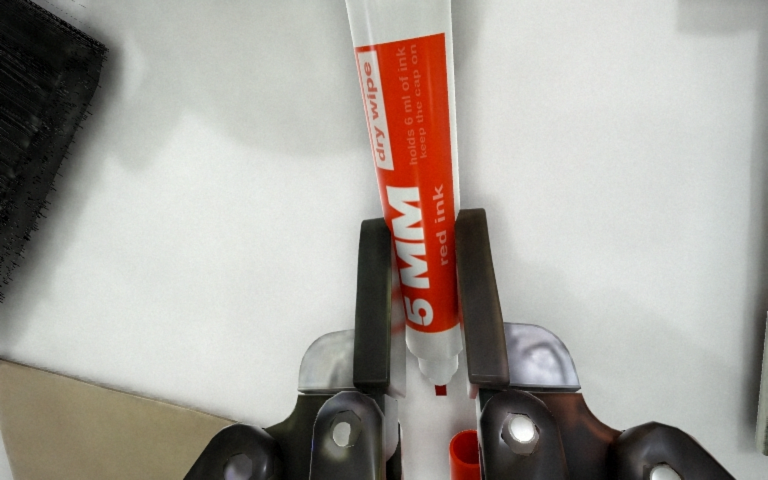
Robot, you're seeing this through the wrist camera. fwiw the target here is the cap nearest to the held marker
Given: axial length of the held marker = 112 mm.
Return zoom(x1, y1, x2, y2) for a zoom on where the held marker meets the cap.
zoom(270, 220, 530, 480)
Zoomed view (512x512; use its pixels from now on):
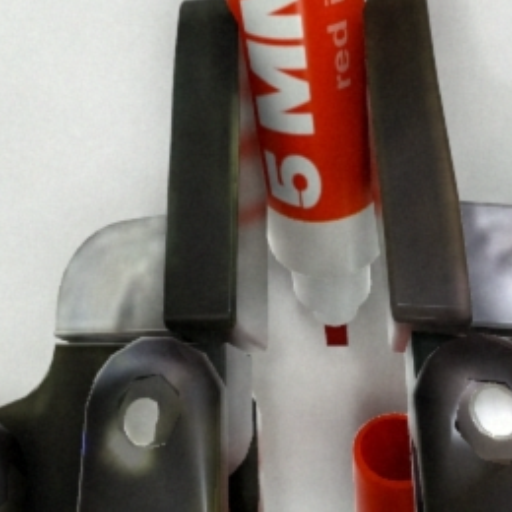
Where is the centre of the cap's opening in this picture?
x=397, y=448
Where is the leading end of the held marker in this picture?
x=337, y=337
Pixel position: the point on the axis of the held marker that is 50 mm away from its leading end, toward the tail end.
x=306, y=60
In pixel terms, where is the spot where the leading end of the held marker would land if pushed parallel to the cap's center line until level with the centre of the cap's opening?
x=356, y=463
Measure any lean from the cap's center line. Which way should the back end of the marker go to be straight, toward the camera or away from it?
Away from the camera, by 10°.
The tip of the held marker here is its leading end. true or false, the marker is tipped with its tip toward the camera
false
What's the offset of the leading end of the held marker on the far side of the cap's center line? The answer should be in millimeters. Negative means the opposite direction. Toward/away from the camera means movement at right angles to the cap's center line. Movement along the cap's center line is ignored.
-2.3
